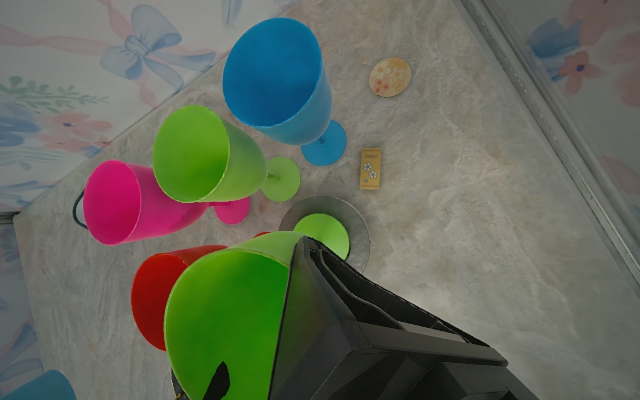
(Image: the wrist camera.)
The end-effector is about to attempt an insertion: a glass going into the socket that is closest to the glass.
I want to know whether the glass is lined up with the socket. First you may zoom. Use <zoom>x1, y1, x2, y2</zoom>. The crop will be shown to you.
<zoom>170, 130, 440, 400</zoom>
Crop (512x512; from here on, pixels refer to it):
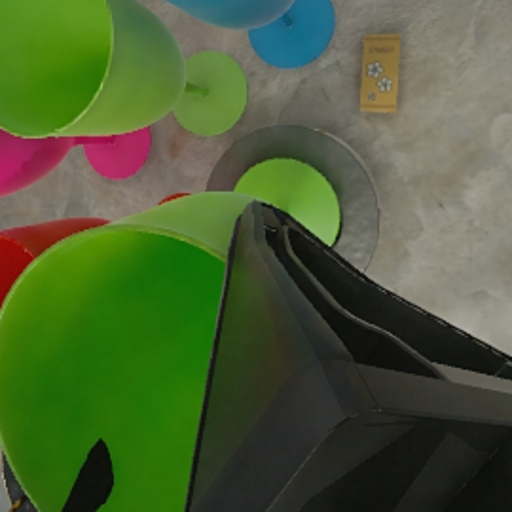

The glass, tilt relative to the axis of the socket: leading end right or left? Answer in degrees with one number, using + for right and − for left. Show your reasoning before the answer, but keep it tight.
Leading end at (283, 213)
50 mm back along its center line: (265, 238)
If it were straight, that would be at (258, 231)
The difference has a component of 6.1 px right
At about 1.77 px/mm, that's 6.1 / 1.77 = 3.4 mm
Its tail end leans asin(3.4 / 50) = 4° that way, so its leading end points left
=> -4

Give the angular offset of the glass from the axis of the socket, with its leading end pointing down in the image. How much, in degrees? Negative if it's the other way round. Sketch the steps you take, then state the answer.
Leading end at (283, 213)
50 mm back along its center line: (265, 238)
If it were straight, that would be at (258, 231)
The difference has a component of 6.8 px down in the image
At about 1.87 px/mm, that's 6.8 / 1.87 = 3.6 mm
Its tail end leans asin(3.6 / 50) = 4° that way, so its leading end points up in the image
=> -4

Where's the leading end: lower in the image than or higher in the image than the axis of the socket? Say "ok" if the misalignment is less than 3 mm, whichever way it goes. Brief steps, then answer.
Leading end at (283, 213), socket at (285, 216)
Gap along the axis ≈ 13.2 mm
Pushed straight in, it lands at (288, 210)
Its miss has a component of 5.9 px up in the image
Scale that way ≈ 1.42 px/mm
Offset = 5.9 / 1.42 = 4.2 mm
=> higher
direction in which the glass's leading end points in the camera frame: [0.19, -0.05, 0.98]
